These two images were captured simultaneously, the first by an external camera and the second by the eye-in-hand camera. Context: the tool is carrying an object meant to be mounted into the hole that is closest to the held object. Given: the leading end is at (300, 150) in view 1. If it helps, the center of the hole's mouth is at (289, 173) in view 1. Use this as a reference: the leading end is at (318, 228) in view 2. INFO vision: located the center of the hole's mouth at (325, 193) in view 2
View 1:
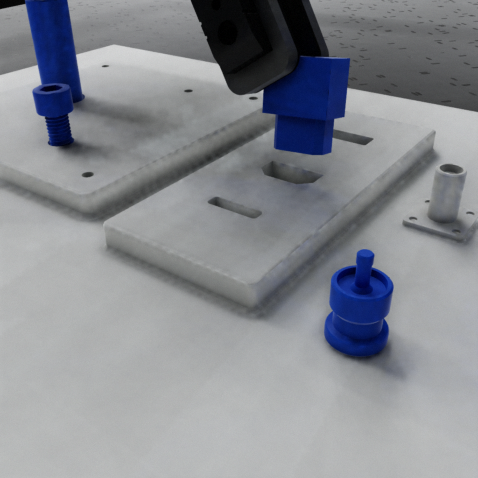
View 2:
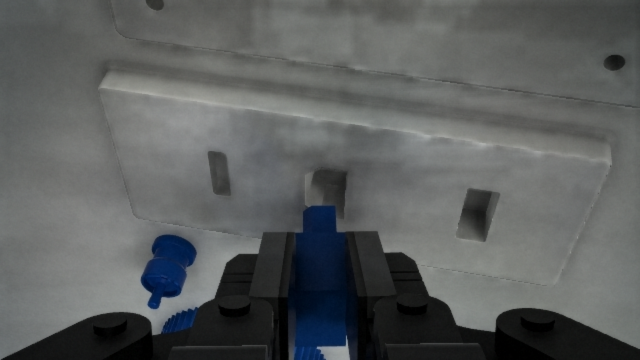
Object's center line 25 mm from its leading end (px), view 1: (306, 62)
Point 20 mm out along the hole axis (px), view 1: (291, 110)
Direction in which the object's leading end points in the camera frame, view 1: [-0.04, 0.94, 0.33]
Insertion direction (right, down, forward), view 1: [0.01, 0.85, 0.53]
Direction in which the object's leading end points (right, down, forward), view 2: [-0.02, -0.70, 0.72]
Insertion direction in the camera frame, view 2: [0.19, -0.74, 0.64]
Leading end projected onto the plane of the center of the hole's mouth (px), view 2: (325, 202)
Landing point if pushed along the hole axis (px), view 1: (299, 175)
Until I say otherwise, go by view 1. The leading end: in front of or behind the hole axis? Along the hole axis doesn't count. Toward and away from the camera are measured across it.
In front
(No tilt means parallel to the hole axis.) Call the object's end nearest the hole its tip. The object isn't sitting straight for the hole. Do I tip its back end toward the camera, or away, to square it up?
Toward
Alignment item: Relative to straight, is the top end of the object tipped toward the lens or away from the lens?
The top end is tipped 13° away from the lens.
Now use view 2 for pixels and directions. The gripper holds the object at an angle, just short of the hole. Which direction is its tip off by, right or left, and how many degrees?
Left, 11 degrees
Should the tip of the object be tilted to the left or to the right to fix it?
The tip should be tilted to the right.
